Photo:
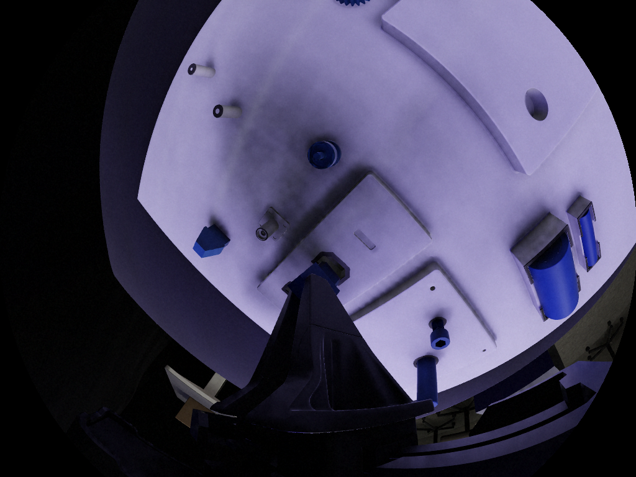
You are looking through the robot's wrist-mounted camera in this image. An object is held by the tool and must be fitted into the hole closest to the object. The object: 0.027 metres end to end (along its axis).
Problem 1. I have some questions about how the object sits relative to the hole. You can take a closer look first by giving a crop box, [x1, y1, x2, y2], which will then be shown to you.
[290, 230, 390, 330]
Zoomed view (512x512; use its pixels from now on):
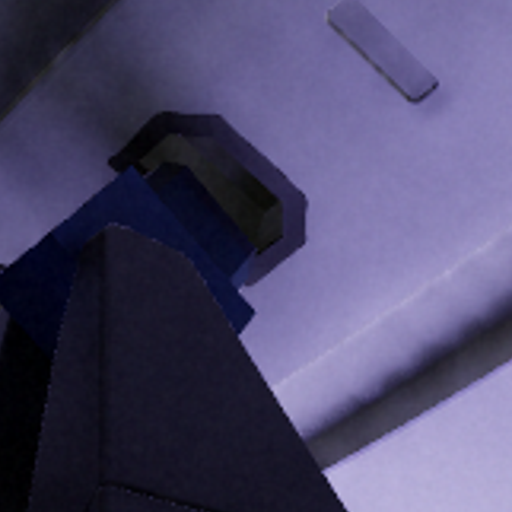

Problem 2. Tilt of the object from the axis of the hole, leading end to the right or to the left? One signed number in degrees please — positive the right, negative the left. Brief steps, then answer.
Leading end at [199, 223]
10 mm back along its center line: [160, 263]
If it were straight, that would be at [177, 273]
The difference has a component of 19.6 px to the left
At about 9.1 px/mm, that's 19.6 / 9.1 = 2.2 mm
Its back end leans asin(2.2 / 10) = 13° that way, so its leading end points to the right
Answer: 13

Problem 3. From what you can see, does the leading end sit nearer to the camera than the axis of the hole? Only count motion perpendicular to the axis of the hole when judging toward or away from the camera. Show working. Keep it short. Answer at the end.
Leading end at [199, 223], hole at [217, 192]
Gap along the axis ≈ 2.9 mm
Pushed straight in, it lands at [205, 209]
Its miss has a component of 20.4 px further from the camera
Scale that way ≈ 6.85 px/mm
Offset = 20.4 / 6.85 = 3.0 mm
Answer: no
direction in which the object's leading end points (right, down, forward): [0.47, -0.31, 0.83]
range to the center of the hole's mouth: 13.3 cm
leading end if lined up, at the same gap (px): [211, 205]
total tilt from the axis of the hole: 13°
